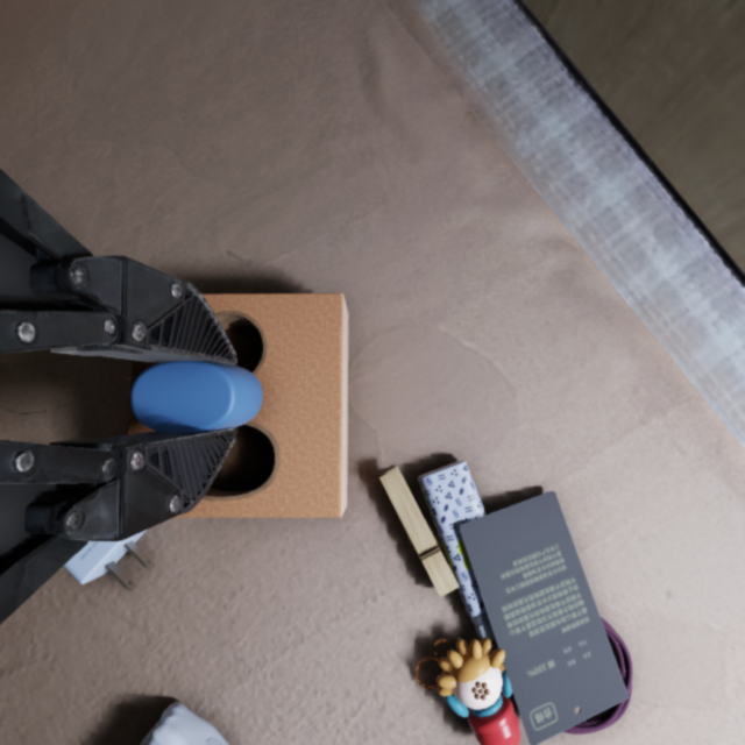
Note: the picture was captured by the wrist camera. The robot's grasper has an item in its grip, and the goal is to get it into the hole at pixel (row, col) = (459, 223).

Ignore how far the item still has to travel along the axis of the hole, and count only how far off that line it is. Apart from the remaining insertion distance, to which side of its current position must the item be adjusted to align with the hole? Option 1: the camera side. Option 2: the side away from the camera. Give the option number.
1
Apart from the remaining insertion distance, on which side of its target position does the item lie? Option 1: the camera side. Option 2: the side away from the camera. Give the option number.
2
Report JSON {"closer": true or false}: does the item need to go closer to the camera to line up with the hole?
{"closer": true}
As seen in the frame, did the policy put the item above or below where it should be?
Above
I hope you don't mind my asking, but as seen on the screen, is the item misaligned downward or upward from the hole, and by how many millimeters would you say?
Upward, 26.6 mm
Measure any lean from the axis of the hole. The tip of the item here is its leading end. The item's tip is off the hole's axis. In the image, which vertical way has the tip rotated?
Up
